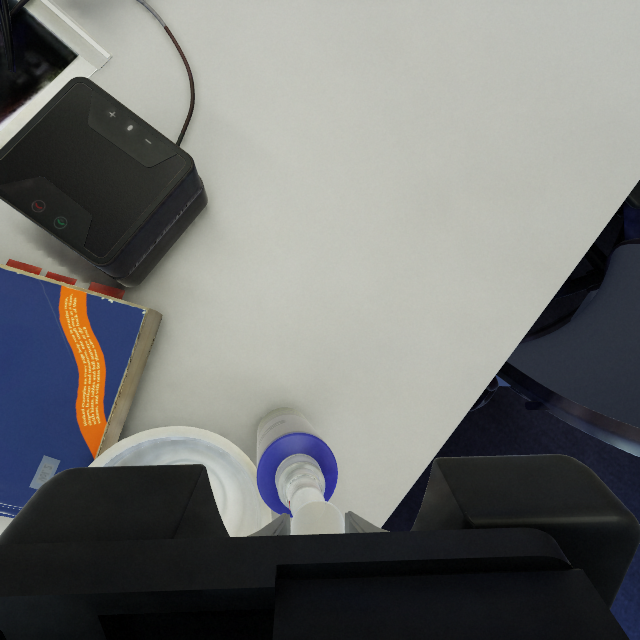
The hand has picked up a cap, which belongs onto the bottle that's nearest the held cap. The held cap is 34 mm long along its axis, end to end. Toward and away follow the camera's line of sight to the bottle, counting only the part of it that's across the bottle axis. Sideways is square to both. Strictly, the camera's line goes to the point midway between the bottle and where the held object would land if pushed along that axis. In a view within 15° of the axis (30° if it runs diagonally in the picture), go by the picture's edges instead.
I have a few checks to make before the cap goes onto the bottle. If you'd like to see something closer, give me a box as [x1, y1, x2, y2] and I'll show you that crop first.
[240, 450, 360, 570]
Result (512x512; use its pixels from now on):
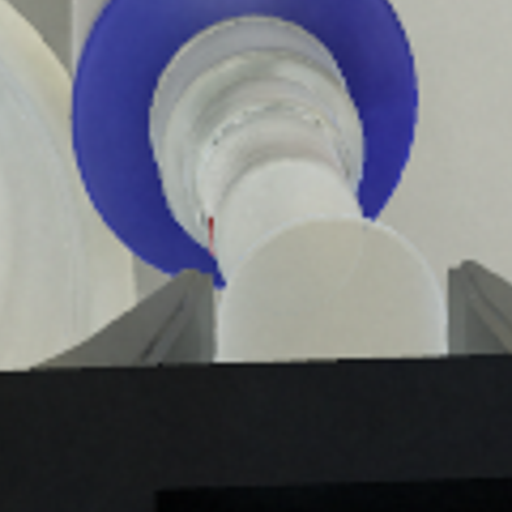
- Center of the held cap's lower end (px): [332, 325]
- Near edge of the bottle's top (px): [263, 164]
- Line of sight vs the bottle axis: 21 degrees
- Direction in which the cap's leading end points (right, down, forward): [-0.02, -0.02, 1.00]
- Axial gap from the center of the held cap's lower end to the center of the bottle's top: 28.9 mm
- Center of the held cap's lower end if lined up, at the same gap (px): [330, 349]
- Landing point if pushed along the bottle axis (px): [292, 218]
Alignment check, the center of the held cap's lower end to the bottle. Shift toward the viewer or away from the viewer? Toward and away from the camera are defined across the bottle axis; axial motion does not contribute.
Away
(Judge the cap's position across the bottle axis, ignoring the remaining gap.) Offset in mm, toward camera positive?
1.9 mm
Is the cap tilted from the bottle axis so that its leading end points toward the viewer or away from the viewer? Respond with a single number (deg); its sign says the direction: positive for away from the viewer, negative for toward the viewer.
-4
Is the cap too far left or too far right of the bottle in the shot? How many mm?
Right, 0.9 mm
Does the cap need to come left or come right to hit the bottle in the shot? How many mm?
Left, 0.9 mm
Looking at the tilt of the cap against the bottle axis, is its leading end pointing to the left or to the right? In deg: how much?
10 degrees right
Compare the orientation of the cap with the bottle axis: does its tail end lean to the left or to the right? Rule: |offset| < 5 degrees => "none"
Left
